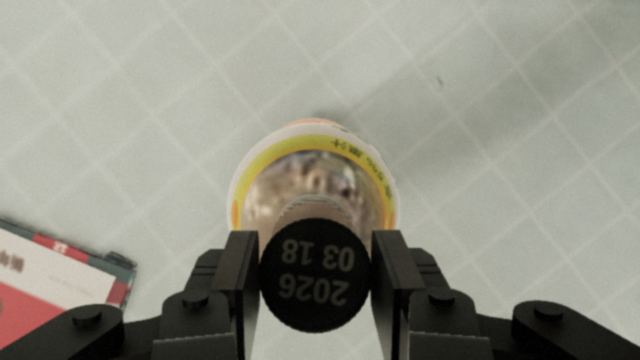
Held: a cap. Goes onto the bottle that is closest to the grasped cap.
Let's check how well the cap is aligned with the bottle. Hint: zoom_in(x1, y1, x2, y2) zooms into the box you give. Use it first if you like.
zoom_in(230, 160, 420, 350)
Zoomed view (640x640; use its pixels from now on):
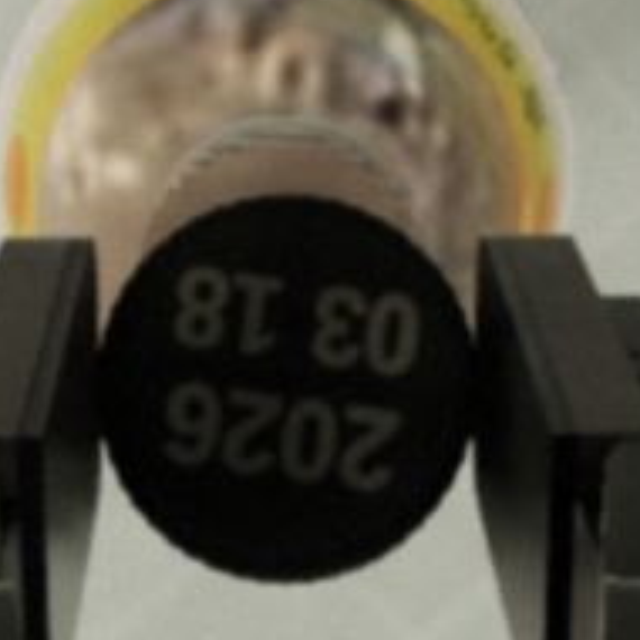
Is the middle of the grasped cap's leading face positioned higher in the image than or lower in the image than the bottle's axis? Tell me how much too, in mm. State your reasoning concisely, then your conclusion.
Leading end at (286, 390), bottle at (282, 288)
Gap along the axis ≈ 9.9 mm
Pushed straight on, it lands at (285, 360)
Its miss has a component of 71.1 px toward the bottom of the picture
Scale that way ≈ 11.35 px/mm
Offset = 71.1 / 11.35 = 6.3 mm
Final answer: Lower, 6.3 mm
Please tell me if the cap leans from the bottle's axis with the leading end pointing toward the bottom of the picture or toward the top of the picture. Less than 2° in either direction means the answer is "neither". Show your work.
Leading end at (286, 390)
10 mm back along its center line: (287, 384)
If it were straight, that would be at (287, 425)
The difference has a component of 39.6 px toward the top of the picture
At about 12.69 px/mm, that's 39.6 / 12.69 = 3.1 mm
Its back end leans asin(3.1 / 10) = 18° that way, so its leading end points toward the bottom of the picture
Final answer: Down
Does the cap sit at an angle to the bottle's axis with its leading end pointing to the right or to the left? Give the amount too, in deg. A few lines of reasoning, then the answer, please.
Leading end at (286, 390)
10 mm back along its center line: (287, 384)
If it were straight, that would be at (287, 425)
The difference has a component of 0.4 px to the right
At about 13.01 px/mm, that's 0.4 / 13.01 = 0.0 mm
Its back end leans asin(0.0 / 10) = 0° that way
Final answer: 0°
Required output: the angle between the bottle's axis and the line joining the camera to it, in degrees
13°
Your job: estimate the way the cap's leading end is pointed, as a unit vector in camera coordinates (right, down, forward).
[-0.02, 0.20, 0.98]
